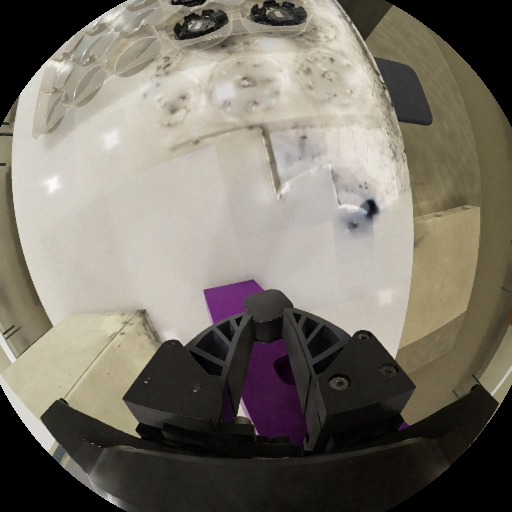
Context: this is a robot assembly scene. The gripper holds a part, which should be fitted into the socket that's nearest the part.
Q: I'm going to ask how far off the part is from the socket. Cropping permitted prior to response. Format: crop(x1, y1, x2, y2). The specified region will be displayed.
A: crop(160, 260, 340, 440)
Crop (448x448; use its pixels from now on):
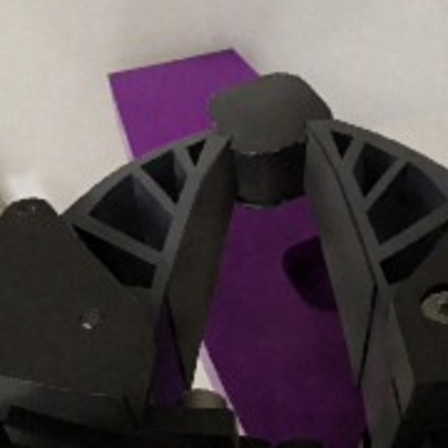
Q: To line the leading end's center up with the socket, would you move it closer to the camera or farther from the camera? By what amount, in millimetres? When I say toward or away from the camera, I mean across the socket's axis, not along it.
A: Closer, 12.5 mm
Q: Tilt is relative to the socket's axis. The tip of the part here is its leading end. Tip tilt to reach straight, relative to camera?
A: 9° toward the camera.
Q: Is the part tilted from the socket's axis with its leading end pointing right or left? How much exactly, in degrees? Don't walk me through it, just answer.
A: Left, 1°
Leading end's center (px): [270, 168]
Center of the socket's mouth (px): [338, 266]
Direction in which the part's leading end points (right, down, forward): [0.07, 0.90, 0.44]
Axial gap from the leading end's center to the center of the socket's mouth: 26.5 mm
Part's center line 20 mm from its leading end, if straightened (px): [267, 104]
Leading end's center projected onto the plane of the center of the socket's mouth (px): [274, 236]
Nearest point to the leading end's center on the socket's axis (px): [343, 197]
